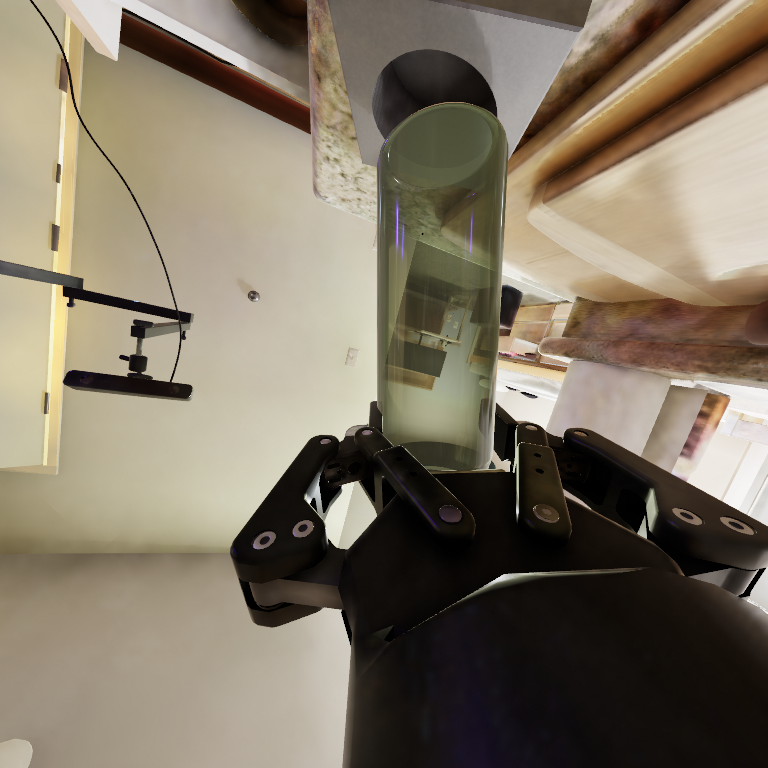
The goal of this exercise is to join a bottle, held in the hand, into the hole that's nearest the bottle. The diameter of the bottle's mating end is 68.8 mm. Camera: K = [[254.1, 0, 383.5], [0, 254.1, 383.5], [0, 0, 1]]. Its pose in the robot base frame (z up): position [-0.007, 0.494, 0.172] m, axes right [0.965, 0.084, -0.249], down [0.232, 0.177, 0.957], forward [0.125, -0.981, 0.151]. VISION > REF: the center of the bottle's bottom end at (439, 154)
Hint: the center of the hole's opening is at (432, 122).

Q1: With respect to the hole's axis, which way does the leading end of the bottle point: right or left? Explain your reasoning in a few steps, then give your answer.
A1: Leading end at (439, 154)
50 mm back along its center line: (437, 250)
If it were straight, that would be at (415, 249)
The difference has a component of 21.4 px right
At about 1.74 px/mm, that's 21.4 / 1.74 = 12.3 mm
Its rear end leans asin(12.3 / 50) = 14° that way, so its leading end points left
Final answer: Left

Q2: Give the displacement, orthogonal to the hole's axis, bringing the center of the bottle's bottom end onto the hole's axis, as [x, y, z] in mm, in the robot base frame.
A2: [-7.6, -7.9, 0.0]

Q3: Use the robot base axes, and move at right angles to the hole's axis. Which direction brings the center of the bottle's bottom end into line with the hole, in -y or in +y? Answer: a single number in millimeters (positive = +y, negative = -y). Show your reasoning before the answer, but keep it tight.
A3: Move right ≈ -8.3 mm, along [1.00, 0.09, 0.00]
Move away from the camera ≈ 7.2 mm, along [0.09, -1.00, 0.00]
y: -8.3 × 0.09 + 7.2 × -1.0 = -7.9 mm
Final answer: -7.9

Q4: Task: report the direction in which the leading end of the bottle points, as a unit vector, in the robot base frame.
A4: [-0.24, -0.07, -0.97]

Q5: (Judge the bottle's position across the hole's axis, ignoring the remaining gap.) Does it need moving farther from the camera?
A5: Yes.

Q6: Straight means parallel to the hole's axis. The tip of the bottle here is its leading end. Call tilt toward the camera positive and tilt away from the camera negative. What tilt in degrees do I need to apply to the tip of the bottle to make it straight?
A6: +3°

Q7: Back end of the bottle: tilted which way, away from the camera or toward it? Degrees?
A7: Toward the camera, 3°

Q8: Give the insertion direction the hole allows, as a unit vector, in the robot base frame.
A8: [0.00, 0.00, -1.00]
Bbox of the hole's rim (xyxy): [371, 49, 497, 168]
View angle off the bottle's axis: 55 deg
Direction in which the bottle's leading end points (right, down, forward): [0.00, -0.99, -0.11]
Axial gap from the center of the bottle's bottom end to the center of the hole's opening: 19.2 mm
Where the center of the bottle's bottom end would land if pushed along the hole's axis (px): (449, 115)
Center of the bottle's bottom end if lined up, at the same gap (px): (422, 159)
